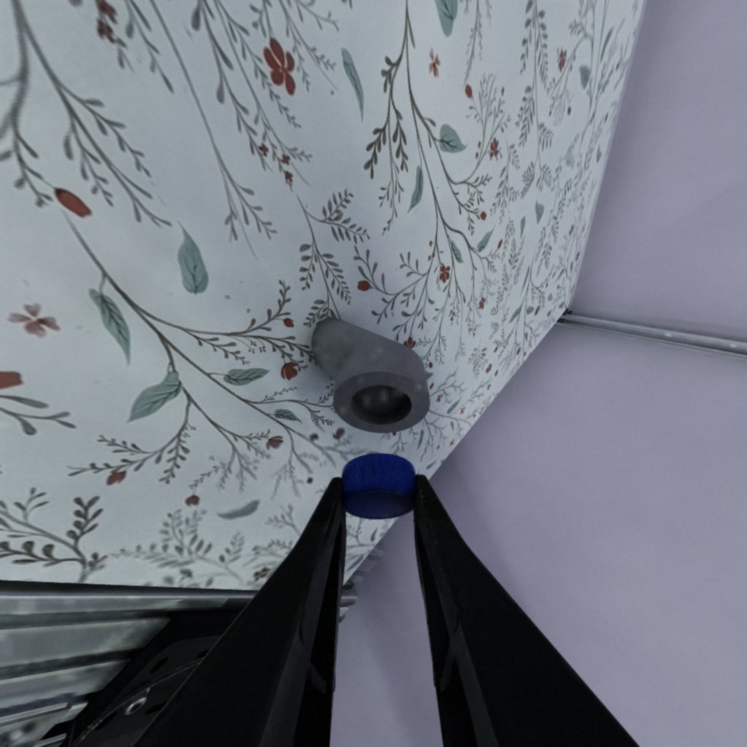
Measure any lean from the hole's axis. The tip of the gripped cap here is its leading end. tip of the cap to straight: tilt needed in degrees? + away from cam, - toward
-5°
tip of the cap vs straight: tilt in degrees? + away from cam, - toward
+5°
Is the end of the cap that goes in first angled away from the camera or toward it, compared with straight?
away
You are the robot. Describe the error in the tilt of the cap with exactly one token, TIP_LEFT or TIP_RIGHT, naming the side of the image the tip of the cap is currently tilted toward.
TIP_LEFT
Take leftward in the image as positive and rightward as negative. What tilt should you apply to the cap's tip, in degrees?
-4°
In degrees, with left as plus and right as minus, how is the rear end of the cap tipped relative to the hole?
-4°
